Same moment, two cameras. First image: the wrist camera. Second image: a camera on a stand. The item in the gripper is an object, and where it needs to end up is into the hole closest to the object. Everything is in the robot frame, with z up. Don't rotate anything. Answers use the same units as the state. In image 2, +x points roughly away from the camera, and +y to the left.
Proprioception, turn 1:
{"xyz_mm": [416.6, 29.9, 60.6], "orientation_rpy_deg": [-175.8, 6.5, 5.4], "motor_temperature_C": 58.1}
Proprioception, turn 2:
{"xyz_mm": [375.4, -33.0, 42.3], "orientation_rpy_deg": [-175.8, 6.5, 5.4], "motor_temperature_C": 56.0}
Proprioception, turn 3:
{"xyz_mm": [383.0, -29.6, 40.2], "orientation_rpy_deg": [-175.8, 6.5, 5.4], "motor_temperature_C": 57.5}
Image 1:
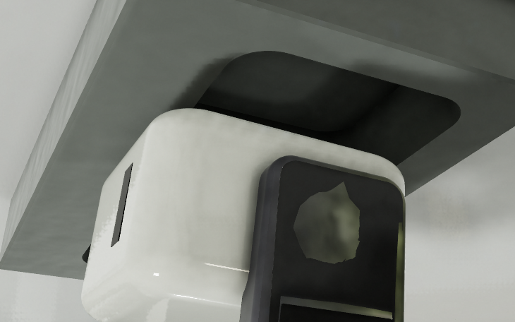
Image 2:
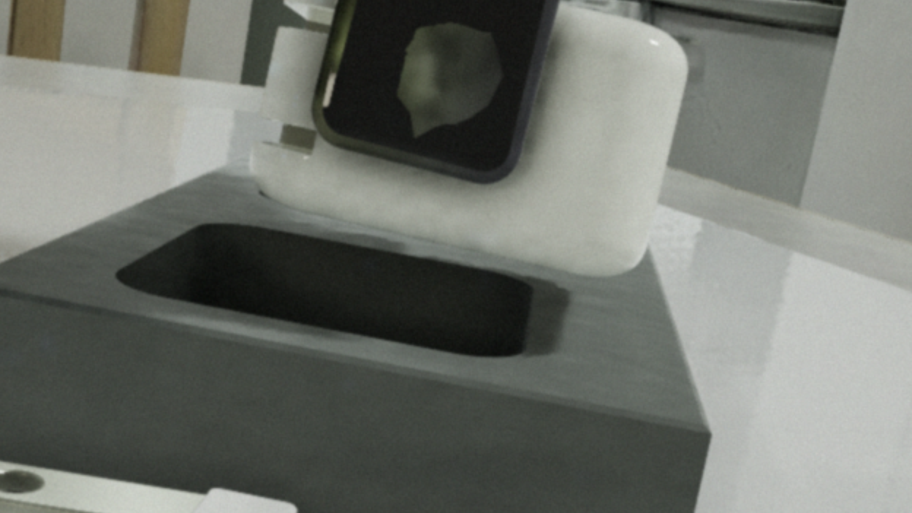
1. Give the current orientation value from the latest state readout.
[-175.8, 6.5, 5.4]

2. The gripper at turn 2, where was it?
[375.4, -33.0, 42.3]

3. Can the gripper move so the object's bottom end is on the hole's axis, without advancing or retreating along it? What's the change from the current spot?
[-2.4, 11.0, 0.0]

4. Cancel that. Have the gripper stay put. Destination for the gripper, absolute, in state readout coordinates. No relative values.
[383.0, -29.6, 40.2]
